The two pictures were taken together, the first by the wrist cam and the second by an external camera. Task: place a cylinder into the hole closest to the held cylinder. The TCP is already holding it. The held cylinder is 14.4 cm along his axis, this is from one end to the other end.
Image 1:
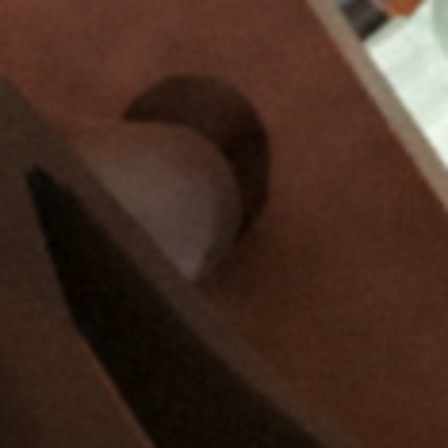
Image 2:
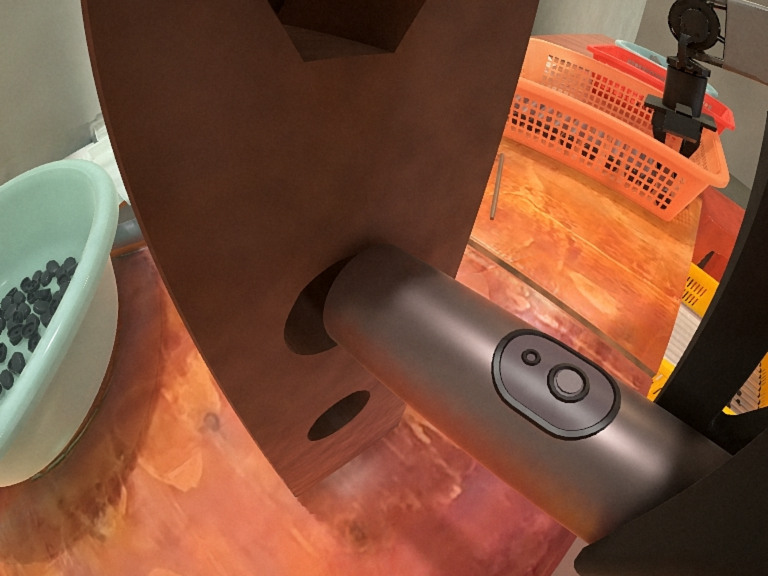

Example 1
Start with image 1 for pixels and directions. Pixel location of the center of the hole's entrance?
(186, 163)
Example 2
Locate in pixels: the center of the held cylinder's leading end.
(168, 202)
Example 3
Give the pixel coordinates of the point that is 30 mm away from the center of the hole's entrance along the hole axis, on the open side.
(92, 120)
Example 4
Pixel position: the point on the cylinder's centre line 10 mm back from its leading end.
(141, 205)
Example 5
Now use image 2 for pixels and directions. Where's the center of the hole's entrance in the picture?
(340, 307)
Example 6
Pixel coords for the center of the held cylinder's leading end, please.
(369, 295)
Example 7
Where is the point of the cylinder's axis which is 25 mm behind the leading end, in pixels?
(469, 367)
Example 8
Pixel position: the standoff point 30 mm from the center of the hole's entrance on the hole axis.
(439, 413)
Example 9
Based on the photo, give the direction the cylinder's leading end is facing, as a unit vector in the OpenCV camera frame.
[-0.68, -0.46, 0.57]
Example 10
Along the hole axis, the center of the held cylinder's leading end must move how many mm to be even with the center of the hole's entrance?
4.1 mm
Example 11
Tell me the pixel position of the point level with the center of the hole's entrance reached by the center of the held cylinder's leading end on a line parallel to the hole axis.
(356, 283)
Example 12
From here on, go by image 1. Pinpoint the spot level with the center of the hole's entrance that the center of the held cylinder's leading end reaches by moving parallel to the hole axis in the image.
(179, 206)
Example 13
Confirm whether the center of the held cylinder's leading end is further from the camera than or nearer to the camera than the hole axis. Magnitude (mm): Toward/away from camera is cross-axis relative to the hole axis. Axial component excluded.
1.4 mm nearer
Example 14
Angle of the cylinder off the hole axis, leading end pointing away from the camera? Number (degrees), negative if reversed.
7
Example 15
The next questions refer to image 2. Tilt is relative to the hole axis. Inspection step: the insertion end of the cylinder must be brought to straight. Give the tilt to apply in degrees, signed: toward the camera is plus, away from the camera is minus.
9°
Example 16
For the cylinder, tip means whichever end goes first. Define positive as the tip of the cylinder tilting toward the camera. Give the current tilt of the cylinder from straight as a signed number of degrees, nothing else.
-9
